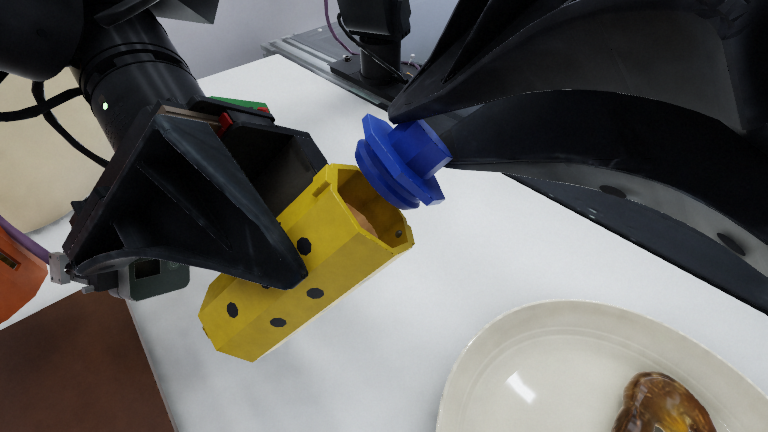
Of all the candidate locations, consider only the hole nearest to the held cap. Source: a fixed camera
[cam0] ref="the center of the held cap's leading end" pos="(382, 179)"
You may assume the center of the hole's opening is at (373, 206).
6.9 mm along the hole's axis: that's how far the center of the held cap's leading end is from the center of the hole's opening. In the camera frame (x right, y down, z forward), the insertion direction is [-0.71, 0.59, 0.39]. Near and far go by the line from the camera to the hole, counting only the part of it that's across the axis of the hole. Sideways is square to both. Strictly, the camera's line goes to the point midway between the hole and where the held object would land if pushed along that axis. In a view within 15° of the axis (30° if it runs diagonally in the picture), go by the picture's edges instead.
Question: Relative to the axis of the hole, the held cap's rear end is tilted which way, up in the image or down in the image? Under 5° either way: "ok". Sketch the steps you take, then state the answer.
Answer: Leading end at (382, 179)
20 mm back along its center line: (416, 149)
If it were straight, that would be at (416, 149)
The difference has a component of 0.2 px up in the image
At about 2.38 px/mm, that's 0.2 / 2.38 = 0.1 mm
Its rear end leans asin(0.1 / 20) = 0° that way
Answer: ok

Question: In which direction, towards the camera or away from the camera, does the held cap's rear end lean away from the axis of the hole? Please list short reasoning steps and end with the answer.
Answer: Leading end at (382, 179)
20 mm back along its center line: (416, 149)
If it were straight, that would be at (416, 149)
The difference has a component of 0.4 px away from the camera
At about 0.51 px/mm, that's 0.4 / 0.51 = 0.8 mm
Its rear end leans asin(0.8 / 20) = 2° that way, so its leading end points towards the camera
Answer: away

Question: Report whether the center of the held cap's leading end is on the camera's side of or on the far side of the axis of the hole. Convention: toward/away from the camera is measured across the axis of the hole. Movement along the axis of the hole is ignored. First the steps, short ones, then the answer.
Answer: Leading end at (382, 179), hole at (373, 206)
Gap along the axis ≈ 6.9 mm
Pushed straight in, it lands at (372, 189)
Its miss has a component of 9.9 px away from the camera
Scale that way ≈ 0.88 px/mm
Offset = 9.9 / 0.88 = 11.2 mm
Answer: far side

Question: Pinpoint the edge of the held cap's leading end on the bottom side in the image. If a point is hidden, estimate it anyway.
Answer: (409, 210)

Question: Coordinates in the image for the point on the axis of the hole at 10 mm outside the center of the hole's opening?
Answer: (390, 191)

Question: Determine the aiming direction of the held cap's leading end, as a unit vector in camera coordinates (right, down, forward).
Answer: [-0.72, 0.60, 0.36]

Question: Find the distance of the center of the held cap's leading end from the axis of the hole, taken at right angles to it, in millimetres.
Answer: 12.9 mm
